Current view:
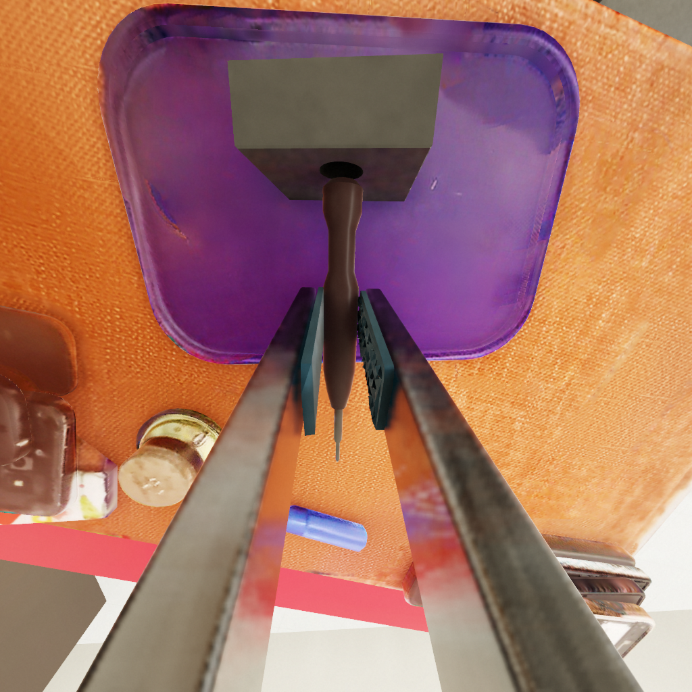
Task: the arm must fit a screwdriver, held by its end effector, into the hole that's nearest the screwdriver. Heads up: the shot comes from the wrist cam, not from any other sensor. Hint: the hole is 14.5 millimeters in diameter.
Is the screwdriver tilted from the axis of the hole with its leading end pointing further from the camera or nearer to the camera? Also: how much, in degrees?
0°

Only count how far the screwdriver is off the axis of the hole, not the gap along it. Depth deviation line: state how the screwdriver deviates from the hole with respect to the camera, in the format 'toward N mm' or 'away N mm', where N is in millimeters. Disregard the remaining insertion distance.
away 1.8 mm

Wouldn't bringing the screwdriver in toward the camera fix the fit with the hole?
Yes

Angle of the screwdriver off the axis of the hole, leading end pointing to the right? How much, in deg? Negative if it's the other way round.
-1

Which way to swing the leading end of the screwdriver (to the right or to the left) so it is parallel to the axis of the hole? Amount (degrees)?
1° right

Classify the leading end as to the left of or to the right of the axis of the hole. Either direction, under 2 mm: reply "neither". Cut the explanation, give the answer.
neither

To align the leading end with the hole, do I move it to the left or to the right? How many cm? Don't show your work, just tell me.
0.07 cm left

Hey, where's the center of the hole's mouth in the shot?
[341, 171]

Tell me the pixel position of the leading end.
[343, 182]

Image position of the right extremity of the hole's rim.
[363, 173]

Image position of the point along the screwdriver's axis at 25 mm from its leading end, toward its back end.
[341, 260]

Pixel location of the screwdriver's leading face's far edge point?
[342, 189]

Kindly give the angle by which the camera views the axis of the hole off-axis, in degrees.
70

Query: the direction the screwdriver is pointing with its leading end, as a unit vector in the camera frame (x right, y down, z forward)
[0.03, -0.96, -0.29]

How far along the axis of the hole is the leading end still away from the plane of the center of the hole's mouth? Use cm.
0.26 cm

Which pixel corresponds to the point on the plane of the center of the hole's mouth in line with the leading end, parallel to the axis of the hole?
[343, 174]

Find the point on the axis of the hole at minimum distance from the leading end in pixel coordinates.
[341, 180]

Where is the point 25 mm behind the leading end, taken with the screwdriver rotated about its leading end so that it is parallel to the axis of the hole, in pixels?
[340, 260]
